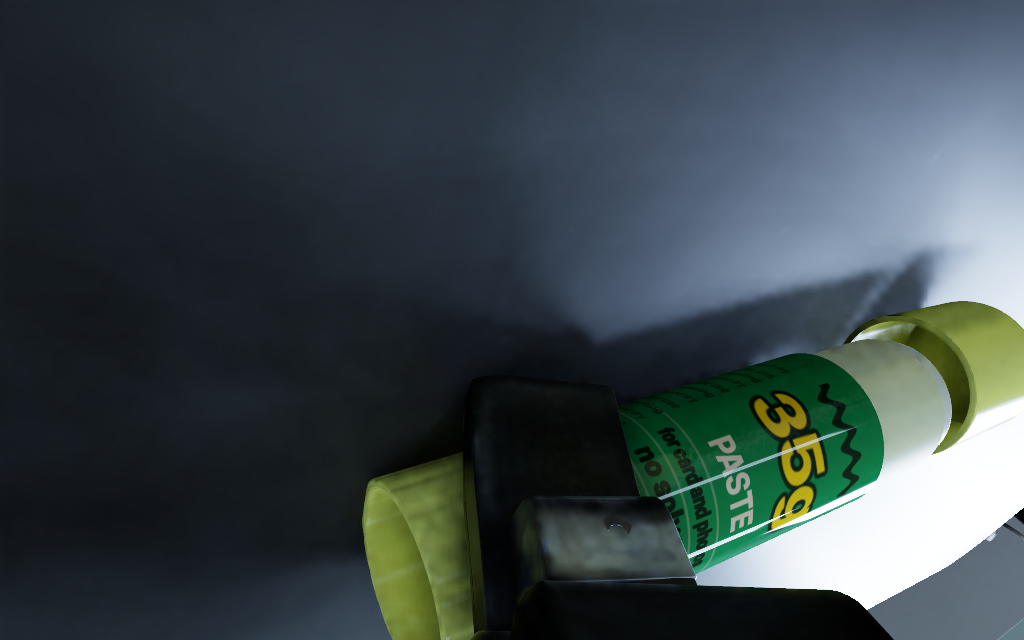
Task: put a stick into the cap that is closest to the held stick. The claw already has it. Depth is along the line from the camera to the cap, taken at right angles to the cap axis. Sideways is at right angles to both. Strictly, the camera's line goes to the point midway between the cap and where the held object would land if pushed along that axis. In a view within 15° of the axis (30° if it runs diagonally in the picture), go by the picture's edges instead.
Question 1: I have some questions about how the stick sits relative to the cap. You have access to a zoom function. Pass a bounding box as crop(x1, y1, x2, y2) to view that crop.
crop(444, 60, 1024, 640)
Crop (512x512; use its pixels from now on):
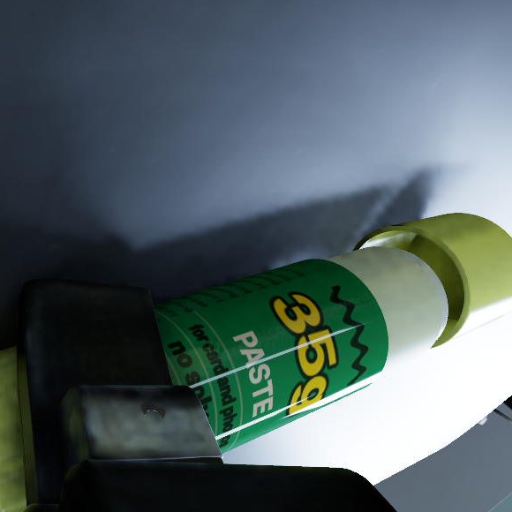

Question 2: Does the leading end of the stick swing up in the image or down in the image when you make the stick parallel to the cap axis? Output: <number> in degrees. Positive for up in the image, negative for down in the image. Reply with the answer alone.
-1

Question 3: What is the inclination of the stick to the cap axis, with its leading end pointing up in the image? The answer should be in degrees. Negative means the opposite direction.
+1

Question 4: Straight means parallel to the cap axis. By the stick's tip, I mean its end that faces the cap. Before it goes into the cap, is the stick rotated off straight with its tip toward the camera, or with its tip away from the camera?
It's rotated with its tip toward the camera.

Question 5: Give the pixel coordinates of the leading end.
[396, 298]

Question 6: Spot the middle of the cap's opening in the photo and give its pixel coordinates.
[402, 288]

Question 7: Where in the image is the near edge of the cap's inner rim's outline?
[458, 269]

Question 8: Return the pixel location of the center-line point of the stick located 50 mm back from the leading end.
[242, 356]

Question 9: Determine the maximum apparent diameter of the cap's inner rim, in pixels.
122 px

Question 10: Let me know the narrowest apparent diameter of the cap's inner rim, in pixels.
104 px

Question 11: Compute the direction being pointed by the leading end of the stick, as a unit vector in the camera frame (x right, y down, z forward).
[0.86, -0.18, 0.48]

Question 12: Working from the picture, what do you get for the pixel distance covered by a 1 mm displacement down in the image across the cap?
4.3

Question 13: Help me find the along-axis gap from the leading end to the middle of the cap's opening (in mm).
3.7 mm

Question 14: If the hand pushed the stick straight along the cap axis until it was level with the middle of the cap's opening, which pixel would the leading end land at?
[405, 295]

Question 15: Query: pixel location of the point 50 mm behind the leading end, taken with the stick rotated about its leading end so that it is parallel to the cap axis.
[257, 346]

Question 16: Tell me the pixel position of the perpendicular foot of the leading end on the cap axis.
[394, 290]

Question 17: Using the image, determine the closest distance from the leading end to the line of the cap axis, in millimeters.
1.9 mm
